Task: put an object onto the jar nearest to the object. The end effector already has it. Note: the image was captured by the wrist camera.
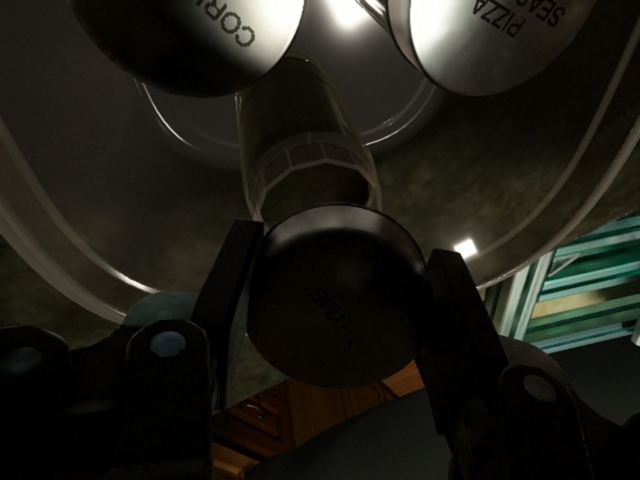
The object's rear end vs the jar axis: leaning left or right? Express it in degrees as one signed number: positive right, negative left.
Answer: -9
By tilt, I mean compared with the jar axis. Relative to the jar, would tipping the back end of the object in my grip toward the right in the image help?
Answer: Yes
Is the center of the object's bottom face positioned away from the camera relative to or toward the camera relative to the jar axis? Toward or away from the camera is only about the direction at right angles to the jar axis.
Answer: Away
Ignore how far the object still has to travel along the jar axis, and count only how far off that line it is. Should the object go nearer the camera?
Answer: Yes
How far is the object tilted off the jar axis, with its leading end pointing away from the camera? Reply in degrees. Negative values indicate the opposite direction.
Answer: 19
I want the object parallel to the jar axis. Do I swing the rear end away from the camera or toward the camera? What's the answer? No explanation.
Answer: Away
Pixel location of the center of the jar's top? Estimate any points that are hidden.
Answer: (319, 216)
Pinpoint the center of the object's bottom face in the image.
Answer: (337, 284)
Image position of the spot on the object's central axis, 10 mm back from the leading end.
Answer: (337, 306)
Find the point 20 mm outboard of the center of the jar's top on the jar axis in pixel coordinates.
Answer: (333, 265)
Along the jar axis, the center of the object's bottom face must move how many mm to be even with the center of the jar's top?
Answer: 22.5 mm
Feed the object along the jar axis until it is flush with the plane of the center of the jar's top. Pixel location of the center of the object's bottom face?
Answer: (321, 228)
